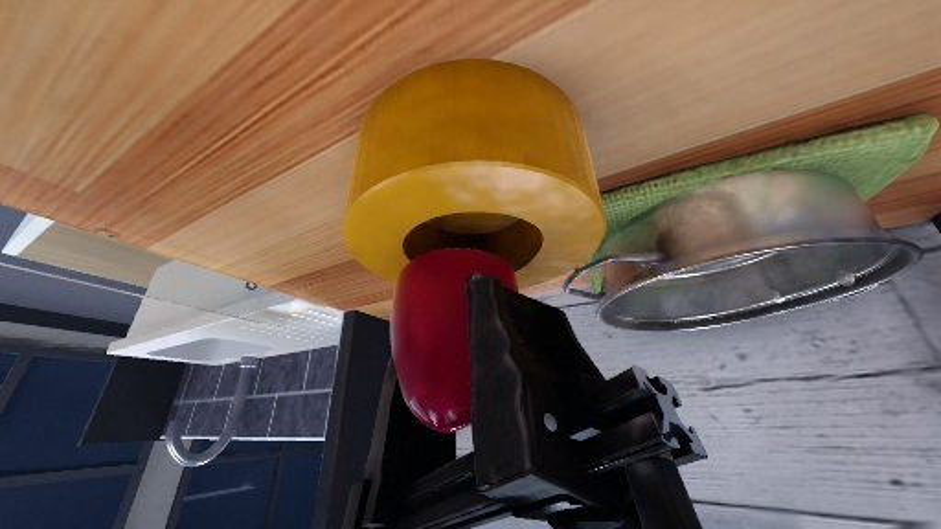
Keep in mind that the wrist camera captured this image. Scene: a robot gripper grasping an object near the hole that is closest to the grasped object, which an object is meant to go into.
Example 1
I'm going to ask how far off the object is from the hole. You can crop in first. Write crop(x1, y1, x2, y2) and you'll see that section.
crop(350, 130, 690, 470)
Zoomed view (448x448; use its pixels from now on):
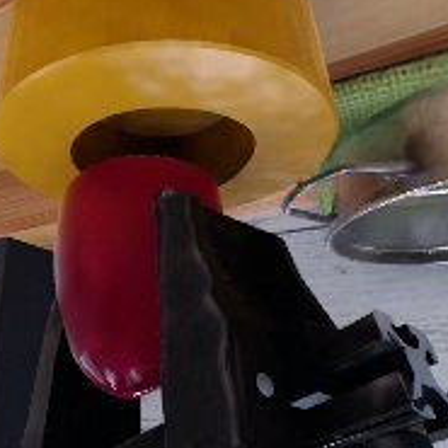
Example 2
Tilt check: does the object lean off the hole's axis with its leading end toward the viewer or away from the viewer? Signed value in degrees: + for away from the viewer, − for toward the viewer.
20
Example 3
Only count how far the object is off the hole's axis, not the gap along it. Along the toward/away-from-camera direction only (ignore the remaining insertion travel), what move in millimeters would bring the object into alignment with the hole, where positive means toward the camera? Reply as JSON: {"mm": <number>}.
{"mm": 16}
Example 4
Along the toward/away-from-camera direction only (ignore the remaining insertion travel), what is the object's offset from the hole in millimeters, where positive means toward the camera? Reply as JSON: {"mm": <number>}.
{"mm": -16}
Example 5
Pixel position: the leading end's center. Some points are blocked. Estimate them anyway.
[143, 214]
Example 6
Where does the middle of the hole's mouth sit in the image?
[164, 160]
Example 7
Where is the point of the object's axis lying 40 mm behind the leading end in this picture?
[146, 373]
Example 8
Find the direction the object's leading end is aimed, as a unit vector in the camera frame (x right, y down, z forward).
[-0.05, -0.69, 0.72]
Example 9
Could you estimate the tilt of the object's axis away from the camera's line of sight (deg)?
49°
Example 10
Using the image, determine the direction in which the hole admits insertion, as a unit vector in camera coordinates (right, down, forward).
[-0.02, -0.90, 0.43]
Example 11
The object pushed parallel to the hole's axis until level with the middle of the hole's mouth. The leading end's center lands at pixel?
[142, 188]
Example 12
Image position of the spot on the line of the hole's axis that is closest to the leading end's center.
[165, 189]
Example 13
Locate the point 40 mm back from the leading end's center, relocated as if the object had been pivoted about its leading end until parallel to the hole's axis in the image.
[143, 386]
